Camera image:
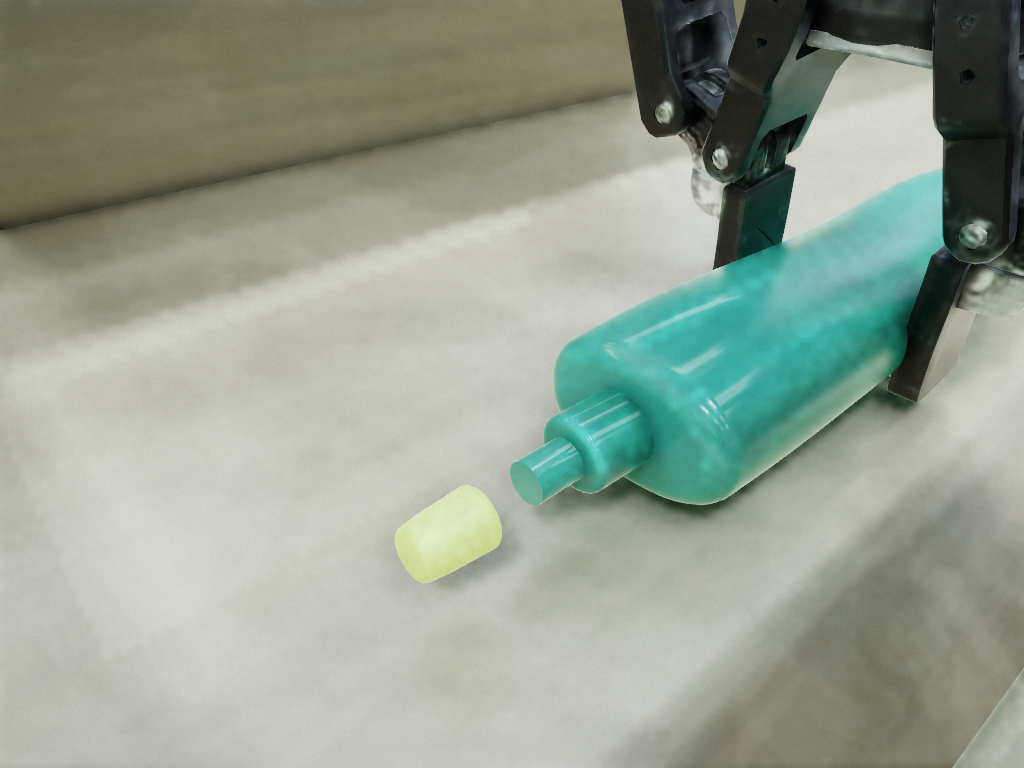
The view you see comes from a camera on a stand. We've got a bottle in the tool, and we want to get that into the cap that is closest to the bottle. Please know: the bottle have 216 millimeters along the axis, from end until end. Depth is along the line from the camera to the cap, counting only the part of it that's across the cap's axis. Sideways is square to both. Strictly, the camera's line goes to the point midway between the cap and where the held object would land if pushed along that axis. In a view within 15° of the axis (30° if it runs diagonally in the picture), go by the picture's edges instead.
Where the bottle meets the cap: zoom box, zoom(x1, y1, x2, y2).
zoom(430, 410, 630, 610)
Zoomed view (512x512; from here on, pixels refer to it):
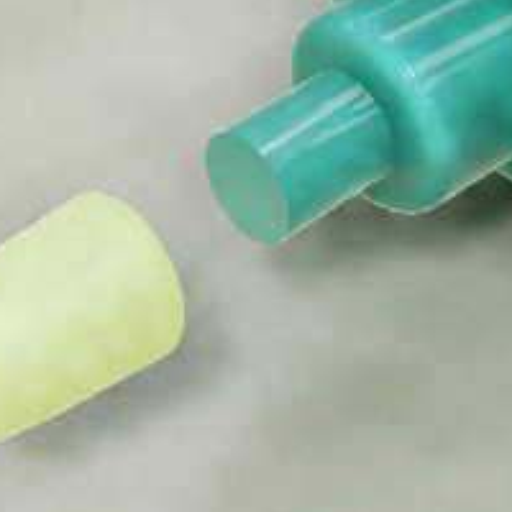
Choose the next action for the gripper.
Shift the bottle 0.8 mm toward the bottom of the picture and 1.5 mm further from the camera. Then push it straight in.
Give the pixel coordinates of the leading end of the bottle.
(245, 188)
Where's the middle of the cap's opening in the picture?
(132, 268)
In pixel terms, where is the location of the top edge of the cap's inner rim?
(96, 204)
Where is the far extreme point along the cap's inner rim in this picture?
(104, 285)
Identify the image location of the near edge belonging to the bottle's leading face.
(273, 172)
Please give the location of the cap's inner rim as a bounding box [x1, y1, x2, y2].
[88, 202, 179, 335]
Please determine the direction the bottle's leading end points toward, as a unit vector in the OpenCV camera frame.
[-0.75, 0.37, -0.54]
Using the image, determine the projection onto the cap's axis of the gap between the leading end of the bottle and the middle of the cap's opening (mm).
9.8
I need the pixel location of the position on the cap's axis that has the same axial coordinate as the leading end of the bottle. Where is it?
(242, 204)
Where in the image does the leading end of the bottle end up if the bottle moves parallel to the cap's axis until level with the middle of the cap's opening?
(135, 252)
